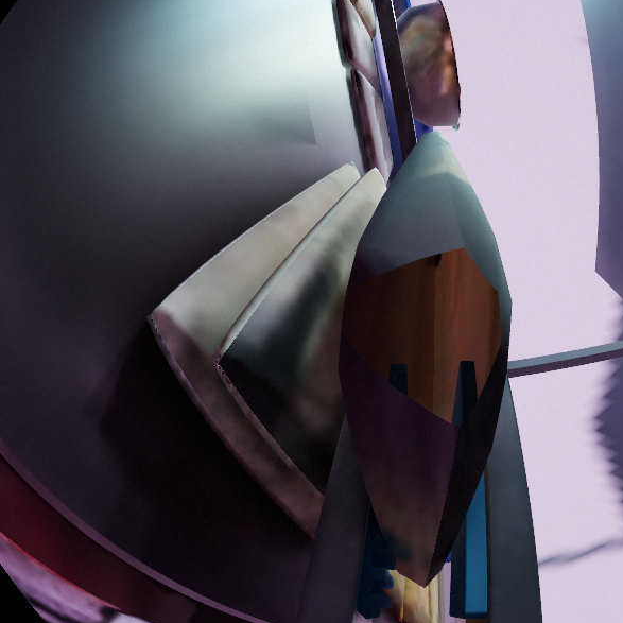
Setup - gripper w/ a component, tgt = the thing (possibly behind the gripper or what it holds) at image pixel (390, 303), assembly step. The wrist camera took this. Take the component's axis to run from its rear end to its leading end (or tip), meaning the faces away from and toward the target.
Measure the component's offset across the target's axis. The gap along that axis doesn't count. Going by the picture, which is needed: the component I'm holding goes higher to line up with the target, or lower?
lower

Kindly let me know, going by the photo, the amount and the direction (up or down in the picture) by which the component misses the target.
Up, 11.4 mm

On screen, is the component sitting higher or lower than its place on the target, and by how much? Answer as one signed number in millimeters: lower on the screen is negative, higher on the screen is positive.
+11.4 mm

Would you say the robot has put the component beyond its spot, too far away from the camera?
No

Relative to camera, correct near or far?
Far

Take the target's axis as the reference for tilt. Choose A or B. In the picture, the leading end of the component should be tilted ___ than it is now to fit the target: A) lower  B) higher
A

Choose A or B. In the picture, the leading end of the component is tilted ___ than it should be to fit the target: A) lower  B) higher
B
